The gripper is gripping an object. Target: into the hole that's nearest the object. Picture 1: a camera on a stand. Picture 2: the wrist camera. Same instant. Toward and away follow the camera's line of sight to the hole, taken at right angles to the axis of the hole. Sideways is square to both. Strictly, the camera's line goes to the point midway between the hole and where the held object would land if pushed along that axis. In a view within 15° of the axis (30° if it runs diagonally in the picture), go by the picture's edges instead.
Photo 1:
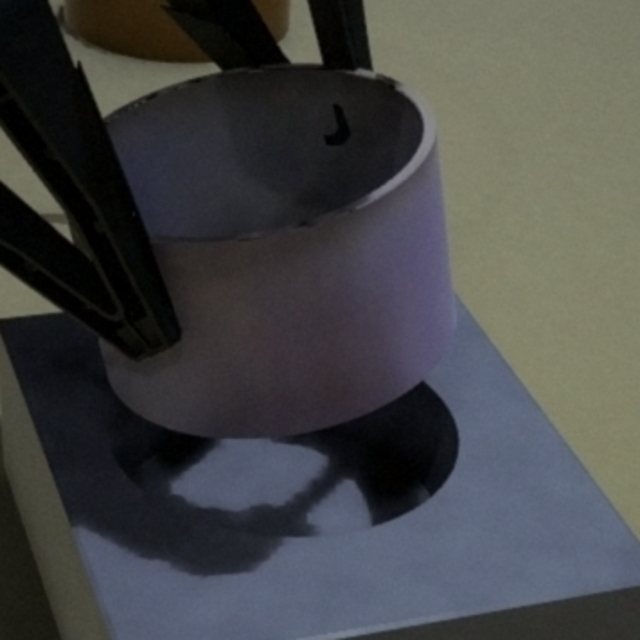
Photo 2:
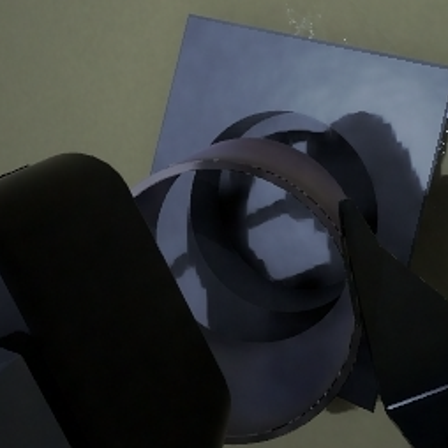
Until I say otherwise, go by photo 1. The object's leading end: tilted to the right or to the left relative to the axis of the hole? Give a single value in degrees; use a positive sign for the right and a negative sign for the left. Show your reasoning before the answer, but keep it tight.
Leading end at [280, 335]
30 mm back along its center line: [259, 220]
If it were straight, that would be at [287, 219]
The difference has a component of 27.5 px to the left
At about 4.52 px/mm, that's 27.5 / 4.52 = 6.1 mm
Its tail end leans asin(6.1 / 30) = 12° that way, so its leading end points to the right
Answer: 12

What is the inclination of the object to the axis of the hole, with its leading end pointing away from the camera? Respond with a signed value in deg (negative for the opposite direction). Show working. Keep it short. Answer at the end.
If it were straight, the object would be seen about 58° from end-on
It's seen about 58° from end-on
Its tail end leans 58 - 58 = 0°
Answer: 0

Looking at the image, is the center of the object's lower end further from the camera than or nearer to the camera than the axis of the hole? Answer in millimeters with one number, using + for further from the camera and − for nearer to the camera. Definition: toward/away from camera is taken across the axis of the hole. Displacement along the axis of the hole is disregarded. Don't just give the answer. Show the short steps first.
Photo 1: leading end at [280, 335], hole at [284, 427]
Photo 2: leading end at [251, 244], hole at [277, 209]
Let g be the gap along the axis, d the offset away from photo 1's camera, and s the offset to the right in photo 1
s ≈ -2.1 mm
In photo 1 it looks 21.2 mm out along the axis: 0.82 g + 0.57 d = 21.2
In photo 2 it looks 14.8 mm out along the axis: 0.36 g + 0.83 d + 0.43 s = 14.8
Solving: g = 18.2 mm, d = 11.0 mm
Answer: 11.0
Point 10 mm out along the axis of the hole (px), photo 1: [286, 392]
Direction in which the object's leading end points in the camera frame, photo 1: [0.13, 0.76, 0.64]
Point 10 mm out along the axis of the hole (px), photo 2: [269, 213]
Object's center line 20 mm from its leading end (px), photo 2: [239, 264]
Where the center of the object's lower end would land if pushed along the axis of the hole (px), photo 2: [267, 233]
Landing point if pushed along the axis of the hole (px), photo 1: [276, 400]

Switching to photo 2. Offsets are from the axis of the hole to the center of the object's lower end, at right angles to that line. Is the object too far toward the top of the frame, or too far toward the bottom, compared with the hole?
Too far toward the bottom

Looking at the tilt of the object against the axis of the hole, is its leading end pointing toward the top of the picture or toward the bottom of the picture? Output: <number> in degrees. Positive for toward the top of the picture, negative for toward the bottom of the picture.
10
